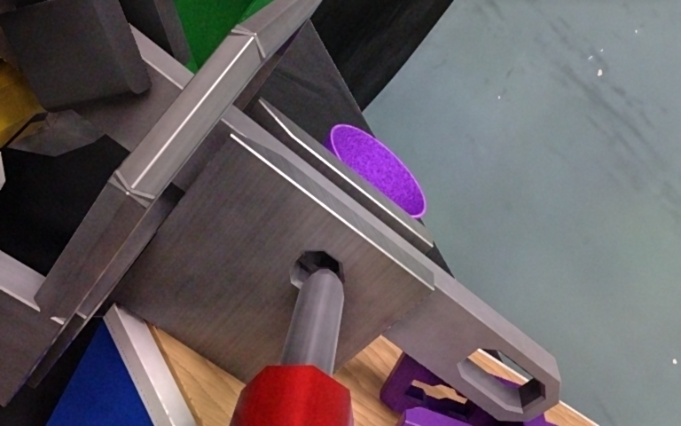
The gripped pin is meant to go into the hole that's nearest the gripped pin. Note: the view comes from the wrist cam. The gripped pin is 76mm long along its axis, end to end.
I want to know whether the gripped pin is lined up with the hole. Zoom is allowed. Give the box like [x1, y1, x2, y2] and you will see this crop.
[230, 220, 400, 390]
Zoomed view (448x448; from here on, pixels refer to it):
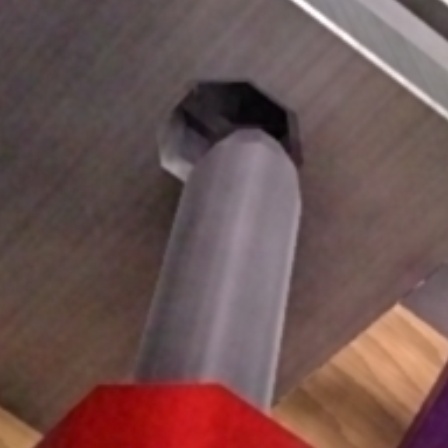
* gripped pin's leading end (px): x=252, y=151
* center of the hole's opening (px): x=229, y=139
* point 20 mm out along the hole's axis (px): x=176, y=319
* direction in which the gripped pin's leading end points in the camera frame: [0.10, -0.46, 0.88]
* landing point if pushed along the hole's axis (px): x=255, y=141
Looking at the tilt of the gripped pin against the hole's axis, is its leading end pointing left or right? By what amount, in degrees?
left, 1.6°
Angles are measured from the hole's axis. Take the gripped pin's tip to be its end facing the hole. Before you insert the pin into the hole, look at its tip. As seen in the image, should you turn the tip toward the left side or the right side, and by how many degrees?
The right side, 1.6 degrees
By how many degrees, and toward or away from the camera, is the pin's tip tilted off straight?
2.3 degrees, away from the camera.
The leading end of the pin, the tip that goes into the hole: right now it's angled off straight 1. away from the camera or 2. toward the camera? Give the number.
1
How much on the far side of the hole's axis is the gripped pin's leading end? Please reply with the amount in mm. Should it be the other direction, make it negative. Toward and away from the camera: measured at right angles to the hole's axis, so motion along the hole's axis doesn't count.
-0.5
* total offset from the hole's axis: 2.0 mm
